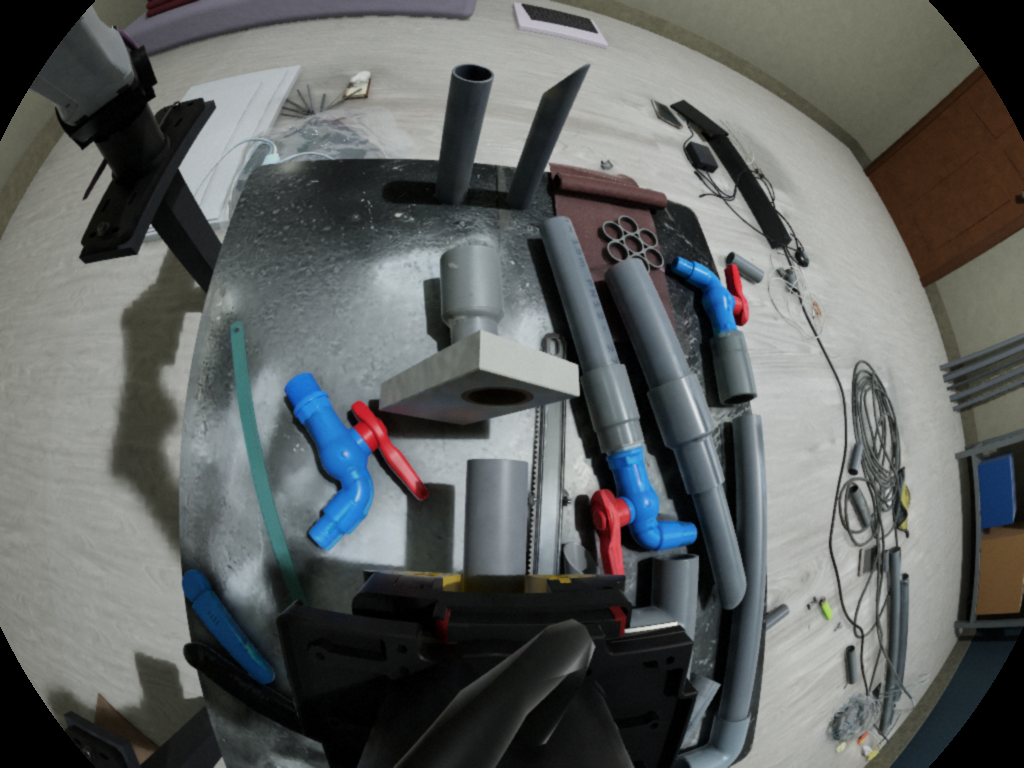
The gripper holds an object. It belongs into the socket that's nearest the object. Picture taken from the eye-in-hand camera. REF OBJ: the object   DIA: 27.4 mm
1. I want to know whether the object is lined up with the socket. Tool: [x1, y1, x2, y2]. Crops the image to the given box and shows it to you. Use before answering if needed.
[380, 290, 700, 610]
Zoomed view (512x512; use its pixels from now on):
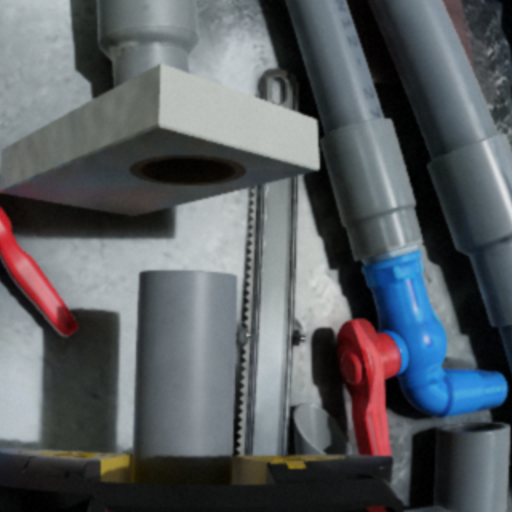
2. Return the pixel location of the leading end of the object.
(188, 274)
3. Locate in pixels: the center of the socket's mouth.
(187, 171)
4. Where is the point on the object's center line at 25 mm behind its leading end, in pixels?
(185, 363)
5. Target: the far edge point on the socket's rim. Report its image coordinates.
(187, 183)
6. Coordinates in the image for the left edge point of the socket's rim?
(140, 171)
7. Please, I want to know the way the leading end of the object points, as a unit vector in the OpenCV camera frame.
[0.03, -0.96, 0.28]
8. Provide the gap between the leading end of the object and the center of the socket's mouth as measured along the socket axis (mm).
31
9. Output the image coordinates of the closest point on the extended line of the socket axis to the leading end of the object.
(186, 275)
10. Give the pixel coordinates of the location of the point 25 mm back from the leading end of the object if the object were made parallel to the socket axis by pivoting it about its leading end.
(187, 363)
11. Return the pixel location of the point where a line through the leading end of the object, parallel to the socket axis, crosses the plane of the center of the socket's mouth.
(189, 168)
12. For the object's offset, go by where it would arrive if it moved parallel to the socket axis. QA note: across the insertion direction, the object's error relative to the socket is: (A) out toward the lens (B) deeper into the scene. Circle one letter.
A
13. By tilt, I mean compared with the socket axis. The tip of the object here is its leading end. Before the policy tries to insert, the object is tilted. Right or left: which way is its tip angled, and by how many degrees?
Right, 2 degrees
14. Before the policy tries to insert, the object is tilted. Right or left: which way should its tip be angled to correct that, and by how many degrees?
Left, 2 degrees
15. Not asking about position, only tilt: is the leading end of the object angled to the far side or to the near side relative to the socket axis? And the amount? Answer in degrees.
1 degree to the near side
